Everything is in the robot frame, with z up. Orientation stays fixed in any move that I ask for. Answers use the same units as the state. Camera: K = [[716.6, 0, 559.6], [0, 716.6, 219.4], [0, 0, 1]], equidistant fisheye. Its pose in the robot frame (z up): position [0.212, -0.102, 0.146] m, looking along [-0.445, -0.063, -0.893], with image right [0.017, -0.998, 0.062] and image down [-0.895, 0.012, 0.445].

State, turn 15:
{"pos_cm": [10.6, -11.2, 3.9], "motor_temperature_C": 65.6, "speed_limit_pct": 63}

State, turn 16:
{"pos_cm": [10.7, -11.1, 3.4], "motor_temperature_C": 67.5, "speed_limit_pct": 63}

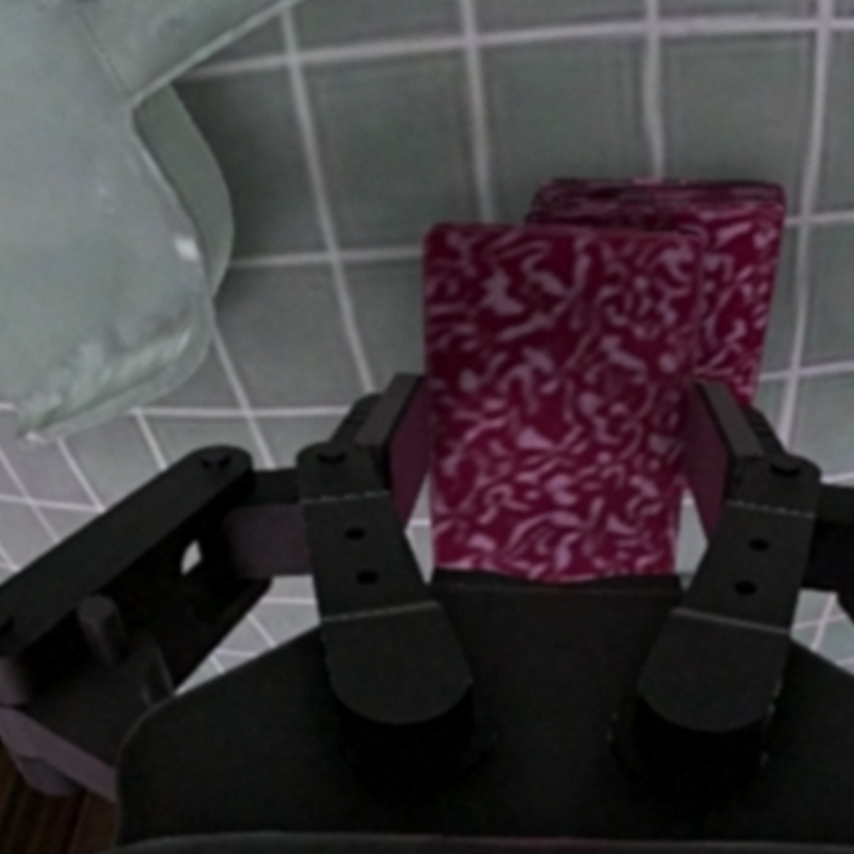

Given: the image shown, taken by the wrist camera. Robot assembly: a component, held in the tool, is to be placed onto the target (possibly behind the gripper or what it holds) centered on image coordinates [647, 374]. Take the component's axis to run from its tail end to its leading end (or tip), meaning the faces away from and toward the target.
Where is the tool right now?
[10.7, -11.1, 3.4]

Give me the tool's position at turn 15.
[10.6, -11.2, 3.9]
